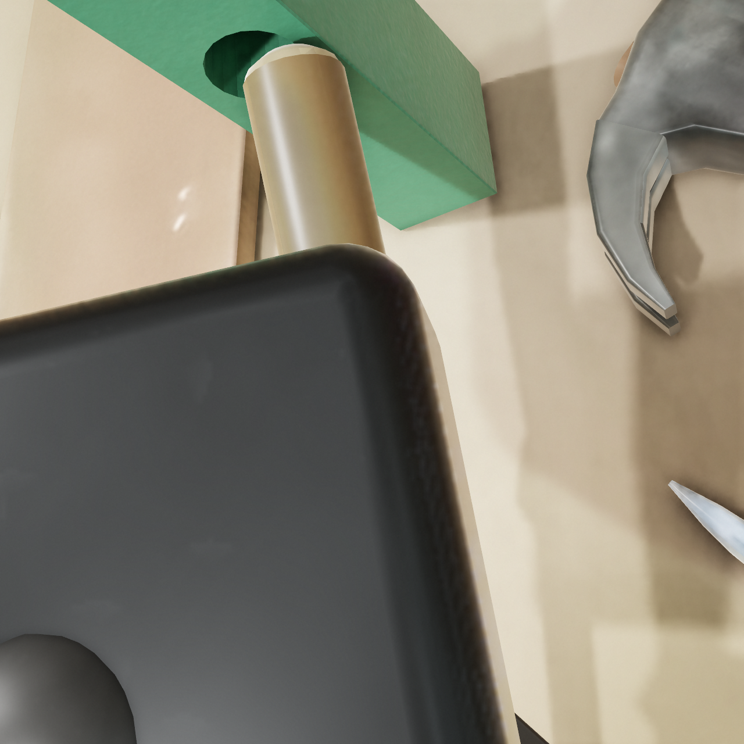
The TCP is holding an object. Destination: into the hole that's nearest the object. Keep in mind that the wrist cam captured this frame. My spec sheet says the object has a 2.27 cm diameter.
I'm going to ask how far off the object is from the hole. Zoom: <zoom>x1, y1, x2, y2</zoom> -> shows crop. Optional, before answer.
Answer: <zoom>180, 0, 510, 330</zoom>
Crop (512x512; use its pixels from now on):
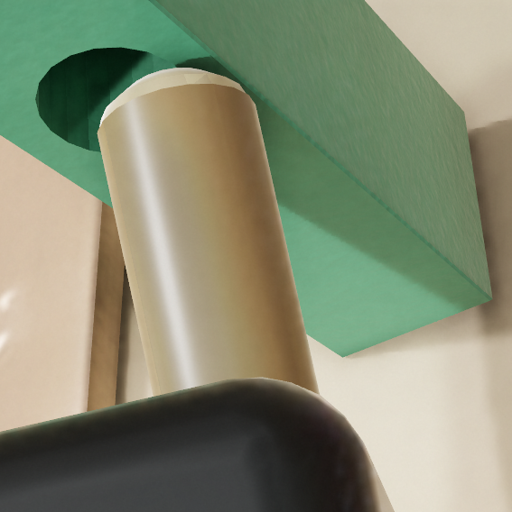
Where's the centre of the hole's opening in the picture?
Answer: [116, 103]
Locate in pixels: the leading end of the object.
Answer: [169, 87]
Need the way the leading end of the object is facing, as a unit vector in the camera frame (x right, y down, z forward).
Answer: [-0.21, -0.97, 0.06]
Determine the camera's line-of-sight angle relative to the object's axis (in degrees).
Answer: 64 degrees
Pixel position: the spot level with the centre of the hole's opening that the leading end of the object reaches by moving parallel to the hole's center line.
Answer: [167, 70]
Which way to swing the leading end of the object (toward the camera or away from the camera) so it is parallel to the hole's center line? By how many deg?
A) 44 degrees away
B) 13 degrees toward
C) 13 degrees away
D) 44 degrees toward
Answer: C
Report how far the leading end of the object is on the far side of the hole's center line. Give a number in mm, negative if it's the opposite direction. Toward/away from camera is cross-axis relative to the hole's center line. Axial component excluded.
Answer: -7
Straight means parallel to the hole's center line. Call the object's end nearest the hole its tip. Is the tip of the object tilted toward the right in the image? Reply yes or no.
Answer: no
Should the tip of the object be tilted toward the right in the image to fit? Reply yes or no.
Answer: yes
